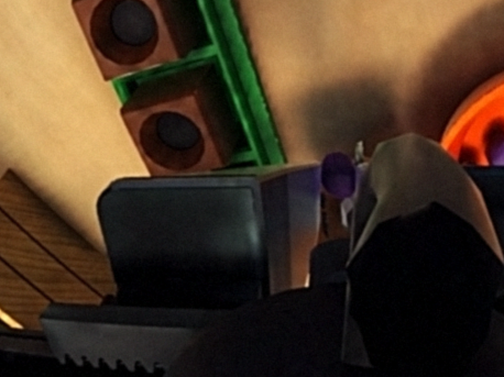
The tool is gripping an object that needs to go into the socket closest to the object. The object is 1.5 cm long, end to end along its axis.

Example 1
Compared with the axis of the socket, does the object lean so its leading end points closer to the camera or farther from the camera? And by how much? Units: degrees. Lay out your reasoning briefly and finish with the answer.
If it were straight, the object would be seen about 31° from end-on
It's seen about 47° from end-on
Its rear end leans 47 - 31 = 16° farther from the camera, so its leading end points closer to the camera
Answer: 16° closer
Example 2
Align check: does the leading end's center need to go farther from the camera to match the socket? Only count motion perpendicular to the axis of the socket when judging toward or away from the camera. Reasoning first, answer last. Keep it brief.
Leading end at (345, 192), socket at (364, 209)
Gap along the axis ≈ 9.4 mm
Pushed straight in, it lands at (351, 205)
Its miss has a component of 8.6 px farther from the camera
Scale that way ≈ 2.6 px/mm
Offset = 8.6 / 2.6 = 3.3 mm
Answer: No
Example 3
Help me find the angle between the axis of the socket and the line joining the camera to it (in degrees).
29
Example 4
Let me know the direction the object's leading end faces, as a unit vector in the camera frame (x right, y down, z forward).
[0.28, 0.69, 0.67]
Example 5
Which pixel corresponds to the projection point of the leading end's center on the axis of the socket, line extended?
(359, 196)
